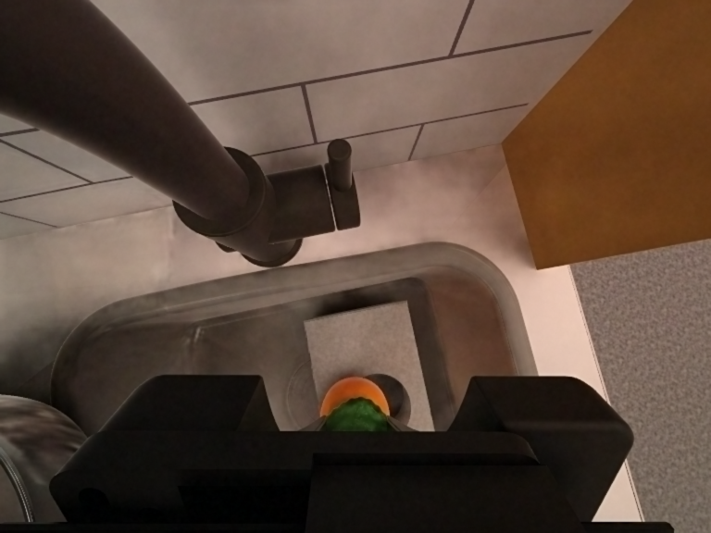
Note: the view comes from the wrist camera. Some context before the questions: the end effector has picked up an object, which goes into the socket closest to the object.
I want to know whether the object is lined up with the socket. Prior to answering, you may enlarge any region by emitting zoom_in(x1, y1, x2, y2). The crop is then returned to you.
zoom_in(260, 310, 460, 510)
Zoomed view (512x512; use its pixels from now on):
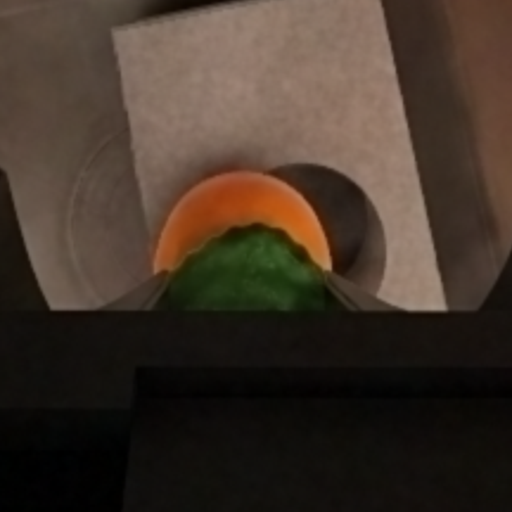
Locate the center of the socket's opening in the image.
(302, 251)
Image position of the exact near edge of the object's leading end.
(231, 169)
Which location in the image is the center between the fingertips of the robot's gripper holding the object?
(239, 289)
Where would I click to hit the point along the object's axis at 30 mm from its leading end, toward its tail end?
(242, 302)
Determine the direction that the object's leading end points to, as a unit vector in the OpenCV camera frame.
[0.00, 0.18, 0.98]
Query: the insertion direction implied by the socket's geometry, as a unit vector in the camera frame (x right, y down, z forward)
[-0.01, 0.12, 0.99]
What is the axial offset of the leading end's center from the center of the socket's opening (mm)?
1.4 mm
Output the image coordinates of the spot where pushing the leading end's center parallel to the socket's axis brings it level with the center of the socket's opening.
(242, 253)
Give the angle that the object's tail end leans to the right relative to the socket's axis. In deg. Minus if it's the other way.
0
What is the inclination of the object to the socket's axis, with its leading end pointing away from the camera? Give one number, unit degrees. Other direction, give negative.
+3
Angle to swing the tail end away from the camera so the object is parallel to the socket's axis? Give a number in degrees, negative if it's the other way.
+3
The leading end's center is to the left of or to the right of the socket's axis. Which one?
Left
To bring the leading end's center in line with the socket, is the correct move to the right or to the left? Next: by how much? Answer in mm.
Right, 13.3 mm
